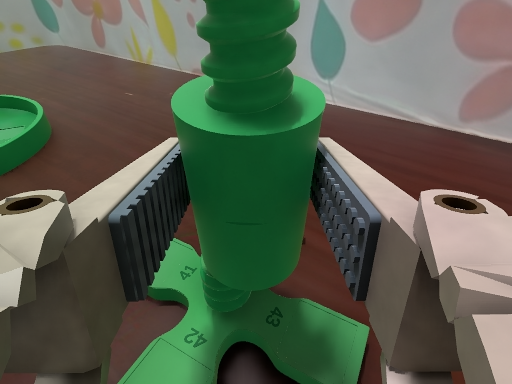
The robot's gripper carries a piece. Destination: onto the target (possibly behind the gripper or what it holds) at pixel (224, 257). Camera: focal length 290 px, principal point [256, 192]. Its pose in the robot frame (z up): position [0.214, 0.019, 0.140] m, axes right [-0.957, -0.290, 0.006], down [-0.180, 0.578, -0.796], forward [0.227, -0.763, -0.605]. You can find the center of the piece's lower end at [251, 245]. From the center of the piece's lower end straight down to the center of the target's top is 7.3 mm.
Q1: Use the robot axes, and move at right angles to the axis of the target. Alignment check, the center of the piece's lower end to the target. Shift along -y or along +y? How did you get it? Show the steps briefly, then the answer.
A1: Move right ≈ -12.0 mm, along [-0.93, -0.37, 0.00]
Move to the far side ≈ 0.7 mm, along [0.37, -0.93, 0.00]
y: -12.0 × -0.37 + 0.7 × -0.93 = 3.8 mm
Final answer: +y

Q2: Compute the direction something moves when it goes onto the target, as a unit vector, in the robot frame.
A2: [0.00, 0.00, -1.00]

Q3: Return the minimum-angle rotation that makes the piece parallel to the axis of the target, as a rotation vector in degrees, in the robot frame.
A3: [5, 1, 0]

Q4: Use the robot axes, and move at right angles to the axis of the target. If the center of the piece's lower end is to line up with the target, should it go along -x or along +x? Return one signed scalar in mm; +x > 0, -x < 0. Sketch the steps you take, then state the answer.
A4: Move right ≈ -12.0 mm, along [-0.93, -0.37, 0.00]
Move to the far side ≈ 0.7 mm, along [0.37, -0.93, 0.00]
x: -12.0 × -0.93 + 0.7 × 0.37 = 11.4 mm
Final answer: 11.4

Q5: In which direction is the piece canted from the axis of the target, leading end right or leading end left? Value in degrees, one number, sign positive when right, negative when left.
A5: 1

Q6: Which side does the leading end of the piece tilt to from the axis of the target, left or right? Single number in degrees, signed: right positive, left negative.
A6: 1

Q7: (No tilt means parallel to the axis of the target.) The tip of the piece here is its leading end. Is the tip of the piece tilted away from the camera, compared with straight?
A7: Yes

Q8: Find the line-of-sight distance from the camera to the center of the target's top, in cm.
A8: 13.3 cm

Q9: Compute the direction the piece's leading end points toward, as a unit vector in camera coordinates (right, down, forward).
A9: [0.00, 0.74, 0.67]

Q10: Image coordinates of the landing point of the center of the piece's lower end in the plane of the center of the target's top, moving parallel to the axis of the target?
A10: [251, 257]

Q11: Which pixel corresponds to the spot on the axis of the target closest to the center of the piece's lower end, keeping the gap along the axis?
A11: [223, 246]

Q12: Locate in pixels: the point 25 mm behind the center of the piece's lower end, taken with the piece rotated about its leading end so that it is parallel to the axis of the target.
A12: [251, 200]
